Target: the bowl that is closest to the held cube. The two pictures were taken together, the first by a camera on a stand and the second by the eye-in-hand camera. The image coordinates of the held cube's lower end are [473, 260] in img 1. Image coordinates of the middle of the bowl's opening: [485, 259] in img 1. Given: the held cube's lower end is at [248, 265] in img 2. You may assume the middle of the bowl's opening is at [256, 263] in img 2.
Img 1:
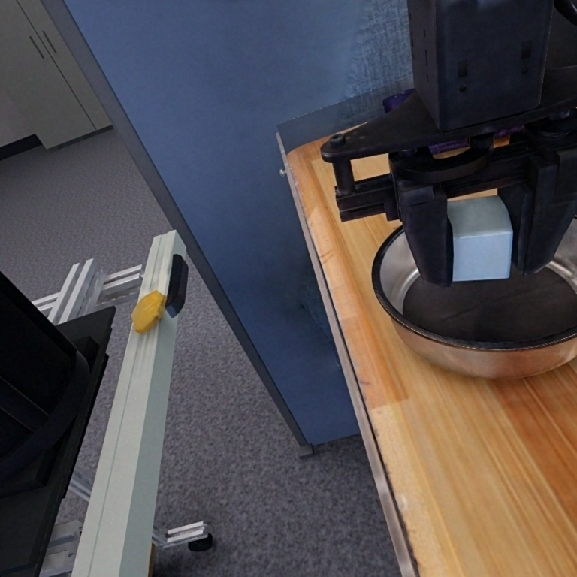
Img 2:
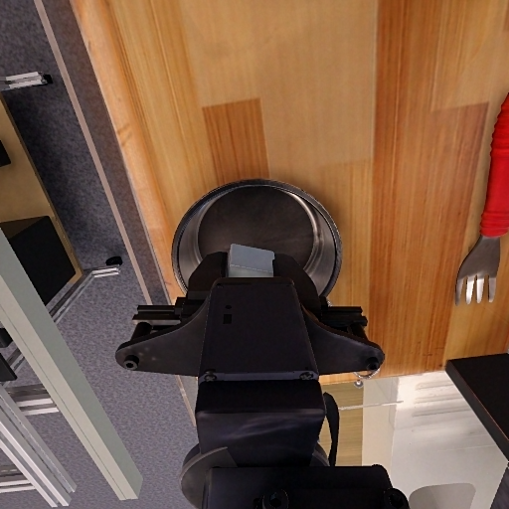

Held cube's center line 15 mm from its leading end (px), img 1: [473, 232]
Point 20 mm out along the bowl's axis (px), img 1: [485, 220]
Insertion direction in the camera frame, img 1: [0.29, 0.72, 0.63]
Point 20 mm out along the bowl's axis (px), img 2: [257, 283]
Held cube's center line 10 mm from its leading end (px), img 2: [248, 275]
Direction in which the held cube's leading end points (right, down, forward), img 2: [-0.03, -0.48, 0.88]
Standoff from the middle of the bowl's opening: 1.2 mm
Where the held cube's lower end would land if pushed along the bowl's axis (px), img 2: [248, 264]
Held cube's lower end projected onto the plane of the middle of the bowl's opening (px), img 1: [473, 262]
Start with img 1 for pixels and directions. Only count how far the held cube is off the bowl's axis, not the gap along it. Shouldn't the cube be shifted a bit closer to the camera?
No
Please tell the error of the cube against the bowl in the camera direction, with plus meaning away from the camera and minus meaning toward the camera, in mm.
-2.0 mm
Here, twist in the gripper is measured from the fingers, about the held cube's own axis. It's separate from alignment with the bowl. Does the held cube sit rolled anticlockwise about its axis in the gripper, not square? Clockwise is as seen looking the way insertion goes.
No
